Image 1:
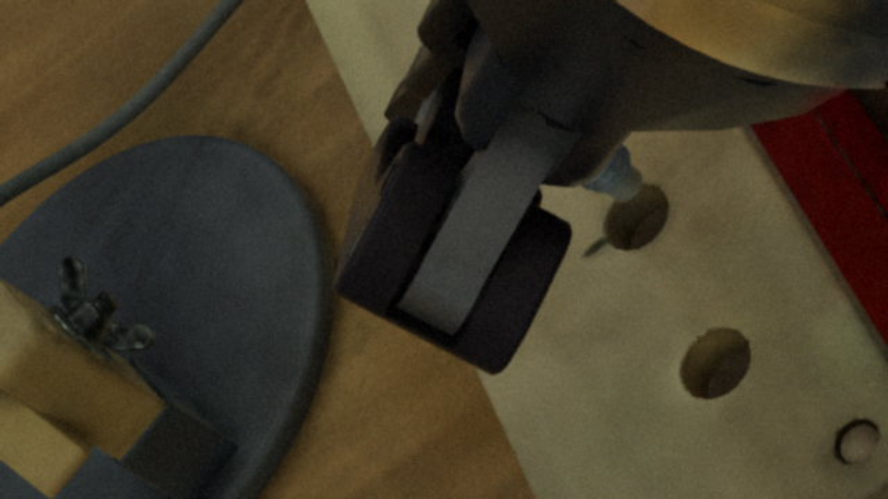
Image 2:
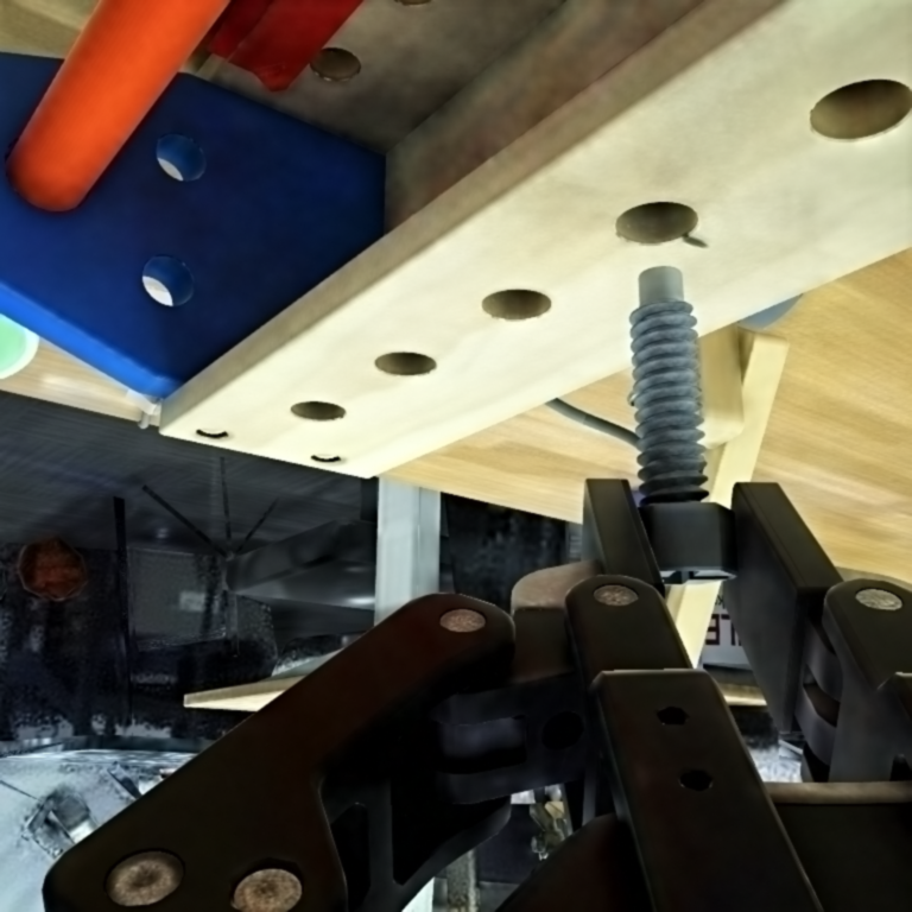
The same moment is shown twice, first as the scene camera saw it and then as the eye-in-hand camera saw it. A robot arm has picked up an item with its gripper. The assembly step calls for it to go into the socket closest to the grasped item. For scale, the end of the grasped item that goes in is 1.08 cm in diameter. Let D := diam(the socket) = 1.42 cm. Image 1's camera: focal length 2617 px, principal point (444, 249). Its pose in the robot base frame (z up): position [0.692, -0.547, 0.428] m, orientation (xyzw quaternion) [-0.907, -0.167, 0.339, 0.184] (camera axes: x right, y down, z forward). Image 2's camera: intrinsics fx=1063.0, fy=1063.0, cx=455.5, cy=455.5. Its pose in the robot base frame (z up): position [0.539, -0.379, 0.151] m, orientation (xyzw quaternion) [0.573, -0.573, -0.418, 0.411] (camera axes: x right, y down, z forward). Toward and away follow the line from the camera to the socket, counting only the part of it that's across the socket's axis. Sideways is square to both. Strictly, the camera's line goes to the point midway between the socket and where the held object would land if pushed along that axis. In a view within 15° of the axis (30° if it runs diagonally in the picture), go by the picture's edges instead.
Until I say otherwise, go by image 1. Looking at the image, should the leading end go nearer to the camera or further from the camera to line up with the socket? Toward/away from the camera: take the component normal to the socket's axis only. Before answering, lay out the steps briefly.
Image 1: leading end at (627, 186), socket at (635, 216)
Image 2: leading end at (660, 273), socket at (656, 224)
Let g be the gap along the axis, d the offset away from image 1's camera, and s the offset downward in image 1
s ≈ -3.3 mm
In image 1 it looks 5.0 mm out along the axis: 0.68 g + 0.74 d = 5.0
In image 2 it looks 0.1 mm across the axis (right is positive): -0.57 d + 0.82 s = 0.1
Solving: g = 12.7 mm, d = -4.9 mm
So: Further
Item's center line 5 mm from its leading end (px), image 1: (613, 174)
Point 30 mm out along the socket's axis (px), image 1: (555, 143)
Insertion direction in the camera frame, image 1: [0.55, 0.45, 0.70]
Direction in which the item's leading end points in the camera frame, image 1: [0.61, 0.44, 0.66]
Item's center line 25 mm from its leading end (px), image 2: (668, 416)
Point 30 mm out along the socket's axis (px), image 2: (665, 381)
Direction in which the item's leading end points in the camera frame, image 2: [-0.01, -0.97, 0.25]
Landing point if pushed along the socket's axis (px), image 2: (656, 206)
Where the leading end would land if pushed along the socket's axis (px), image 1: (661, 217)
